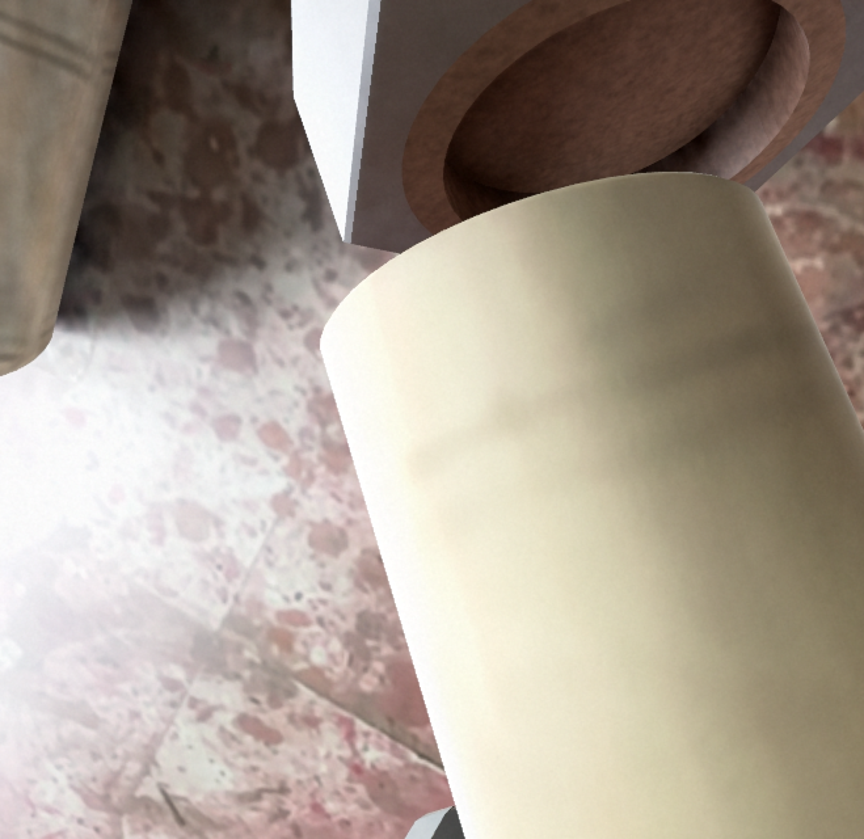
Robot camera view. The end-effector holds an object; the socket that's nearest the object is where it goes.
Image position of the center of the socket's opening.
[631, 150]

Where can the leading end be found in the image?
[557, 294]

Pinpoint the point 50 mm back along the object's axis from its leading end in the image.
[693, 660]

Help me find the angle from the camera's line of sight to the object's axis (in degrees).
72 degrees

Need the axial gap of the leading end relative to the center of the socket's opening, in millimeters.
22.5 mm

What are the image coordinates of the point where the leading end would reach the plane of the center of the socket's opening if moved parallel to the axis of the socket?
[500, 140]

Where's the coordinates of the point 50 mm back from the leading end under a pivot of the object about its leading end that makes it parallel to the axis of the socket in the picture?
[694, 664]

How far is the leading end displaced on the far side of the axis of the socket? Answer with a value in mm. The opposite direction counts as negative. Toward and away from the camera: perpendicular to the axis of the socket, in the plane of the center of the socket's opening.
-14.4

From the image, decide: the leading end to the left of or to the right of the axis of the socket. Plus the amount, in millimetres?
Left, 17.2 mm

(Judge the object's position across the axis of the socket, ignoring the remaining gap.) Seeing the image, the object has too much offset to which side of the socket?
The left

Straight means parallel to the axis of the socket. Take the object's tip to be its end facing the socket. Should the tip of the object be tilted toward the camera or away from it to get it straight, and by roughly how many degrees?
Away from the camera, 2°

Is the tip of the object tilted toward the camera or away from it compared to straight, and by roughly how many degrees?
Toward the camera, 2°
